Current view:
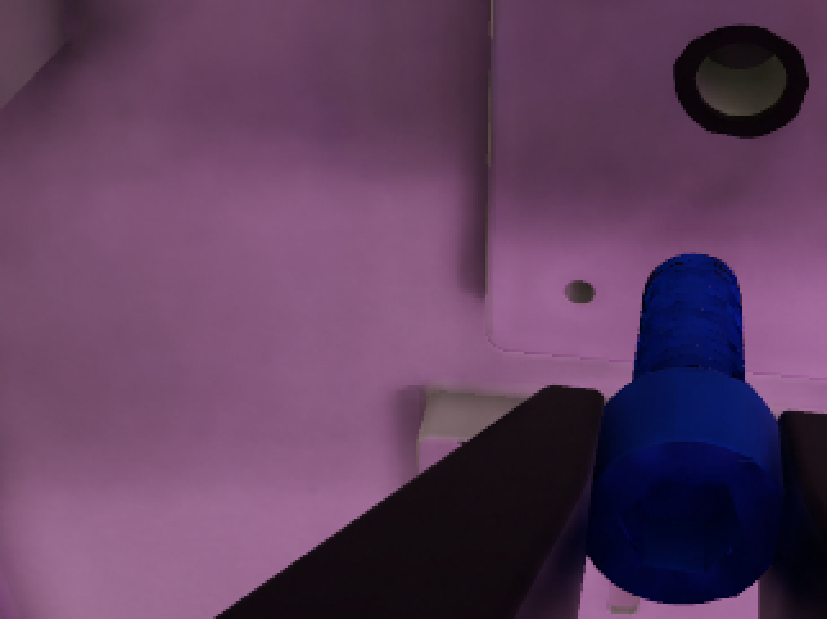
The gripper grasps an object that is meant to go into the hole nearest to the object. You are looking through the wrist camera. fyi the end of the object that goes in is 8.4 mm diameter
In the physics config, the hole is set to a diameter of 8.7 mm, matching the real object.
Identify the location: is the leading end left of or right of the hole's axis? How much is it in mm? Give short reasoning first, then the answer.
Leading end at [692, 296], hole at [741, 82]
Gap along the axis ≈ 21.1 mm
Pushed straight in, it lands at [696, 152]
Its miss has a component of 44.4 px left
Scale that way ≈ 10.22 px/mm
Offset = 44.4 / 10.22 = 4.3 mm
=> Left, 4.3 mm
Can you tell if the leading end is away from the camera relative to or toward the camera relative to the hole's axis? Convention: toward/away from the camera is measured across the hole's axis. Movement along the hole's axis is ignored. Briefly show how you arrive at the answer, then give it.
Leading end at [692, 296], hole at [741, 82]
Gap along the axis ≈ 21.1 mm
Pushed straight in, it lands at [696, 152]
Its miss has a component of 69.6 px away from the camera
Scale that way ≈ 8.53 px/mm
Offset = 69.6 / 8.53 = 8.2 mm
=> Away
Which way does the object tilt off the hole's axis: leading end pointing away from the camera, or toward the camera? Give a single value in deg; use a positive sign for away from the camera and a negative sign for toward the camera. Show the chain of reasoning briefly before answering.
If it were straight, the object would be seen about 42° from end-on
It's seen about 30° from end-on
Its tail end leans 42 - 30 = 12° toward the camera, so its leading end points away from the camera
=> 12
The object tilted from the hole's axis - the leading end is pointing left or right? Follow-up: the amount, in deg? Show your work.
Leading end at [692, 296]
20 mm back along its center line: [692, 445]
If it were straight, that would be at [685, 491]
The difference has a component of 7.3 px right
At about 14.53 px/mm, that's 7.3 / 14.53 = 0.5 mm
Its tail end leans asin(0.5 / 20) = 1° that way, so its leading end points left
=> Left, 1 degree
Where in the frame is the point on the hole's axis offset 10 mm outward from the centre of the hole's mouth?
[743, 142]
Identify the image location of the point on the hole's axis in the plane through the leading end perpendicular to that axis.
[745, 220]
